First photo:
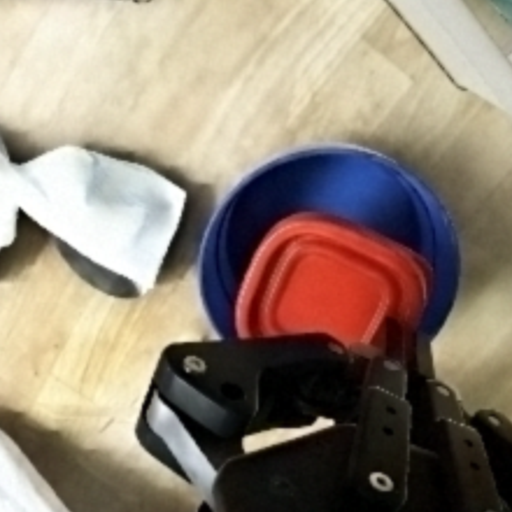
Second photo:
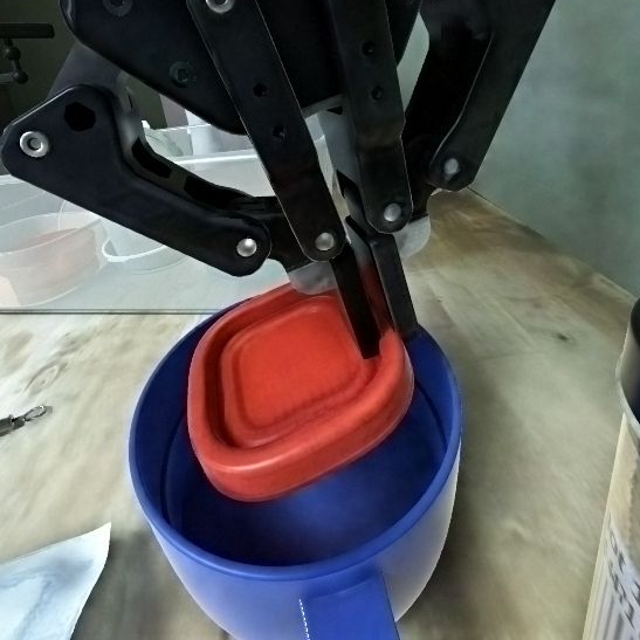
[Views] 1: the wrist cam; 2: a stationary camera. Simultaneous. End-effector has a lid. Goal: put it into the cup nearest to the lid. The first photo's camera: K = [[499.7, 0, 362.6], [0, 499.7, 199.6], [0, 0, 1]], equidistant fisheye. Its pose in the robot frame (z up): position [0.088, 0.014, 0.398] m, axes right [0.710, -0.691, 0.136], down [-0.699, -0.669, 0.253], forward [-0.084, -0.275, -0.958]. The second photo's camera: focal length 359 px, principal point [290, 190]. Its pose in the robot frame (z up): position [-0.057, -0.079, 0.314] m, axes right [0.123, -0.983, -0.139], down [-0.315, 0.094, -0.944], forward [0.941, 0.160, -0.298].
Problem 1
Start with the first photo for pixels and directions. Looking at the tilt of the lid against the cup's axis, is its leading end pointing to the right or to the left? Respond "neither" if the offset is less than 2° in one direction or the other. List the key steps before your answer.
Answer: Leading end at [334, 302]
10 mm back along its center line: [331, 312]
If it were straight, that would be at [336, 313]
The difference has a component of 4.9 px to the left
At about 2.7 px/mm, that's 4.9 / 2.7 = 1.8 mm
Its back end leans asin(1.8 / 10) = 10° that way, so its leading end points to the right
Answer: Right

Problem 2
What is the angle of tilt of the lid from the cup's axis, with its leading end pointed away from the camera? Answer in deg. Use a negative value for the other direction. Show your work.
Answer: Leading end at [334, 302]
10 mm back along its center line: [331, 312]
If it were straight, that would be at [336, 313]
The difference has a component of 2.4 px nearer to the camera
At about 2.37 px/mm, that's 2.4 / 2.37 = 1.0 mm
Its back end leans asin(1.0 / 10) = 6° that way, so its leading end points further from the camera
Answer: 6

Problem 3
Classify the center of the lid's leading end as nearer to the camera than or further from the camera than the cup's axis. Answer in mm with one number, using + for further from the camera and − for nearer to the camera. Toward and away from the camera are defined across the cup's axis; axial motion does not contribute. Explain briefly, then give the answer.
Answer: The first photo: leading end at [334, 302], cup at [331, 282]
The second photo: leading end at [298, 363], cup at [291, 373]
Let g be the gap along the axis, d the offset away from the first photo's camera, and s the offset to the right in the first photo
s ≈ -0.4 mm
In the first photo it looks 7.9 mm out along the axis: 0.41 g + 0.91 d = 7.9
In the second photo it looks 2.5 mm out along the axis: 0.72 g - 0.54 d + 0.44 s = 2.5
Solving: g = 7.6 mm, d = 5.2 mm
Answer: 5.2
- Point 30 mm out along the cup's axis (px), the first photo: [338, 317]
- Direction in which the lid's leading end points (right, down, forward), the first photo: [0.06, -0.18, 0.98]
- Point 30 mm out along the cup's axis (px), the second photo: [278, 300]
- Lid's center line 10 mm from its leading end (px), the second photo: [288, 341]
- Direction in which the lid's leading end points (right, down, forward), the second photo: [0.33, 0.88, 0.34]
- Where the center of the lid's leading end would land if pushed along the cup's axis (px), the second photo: [301, 381]
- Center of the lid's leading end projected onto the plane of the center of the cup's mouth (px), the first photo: [332, 293]
